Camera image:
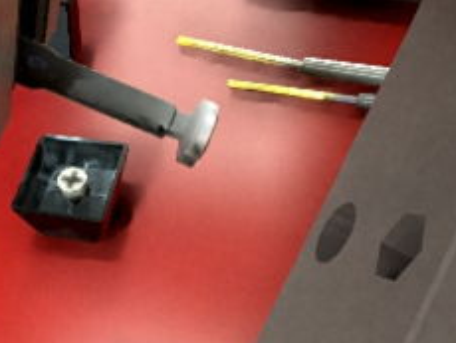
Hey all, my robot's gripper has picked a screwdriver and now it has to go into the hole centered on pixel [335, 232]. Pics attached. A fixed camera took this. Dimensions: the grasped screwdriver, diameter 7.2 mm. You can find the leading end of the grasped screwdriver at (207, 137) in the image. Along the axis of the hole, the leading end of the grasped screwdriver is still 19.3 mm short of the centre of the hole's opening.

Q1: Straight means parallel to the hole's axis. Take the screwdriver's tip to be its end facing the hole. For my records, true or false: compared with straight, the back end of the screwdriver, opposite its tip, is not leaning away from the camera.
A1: False

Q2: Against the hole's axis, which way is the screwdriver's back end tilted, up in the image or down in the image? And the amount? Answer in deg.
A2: Down, 5.1°

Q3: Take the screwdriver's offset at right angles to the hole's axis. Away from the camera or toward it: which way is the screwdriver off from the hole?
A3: toward

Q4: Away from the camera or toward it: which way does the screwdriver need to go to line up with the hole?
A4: away
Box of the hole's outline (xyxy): [315, 201, 356, 263]
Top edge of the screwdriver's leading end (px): (221, 105)
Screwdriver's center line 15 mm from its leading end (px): (72, 81)
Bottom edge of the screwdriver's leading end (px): (193, 169)
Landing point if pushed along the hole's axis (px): (365, 220)
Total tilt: 5.7°
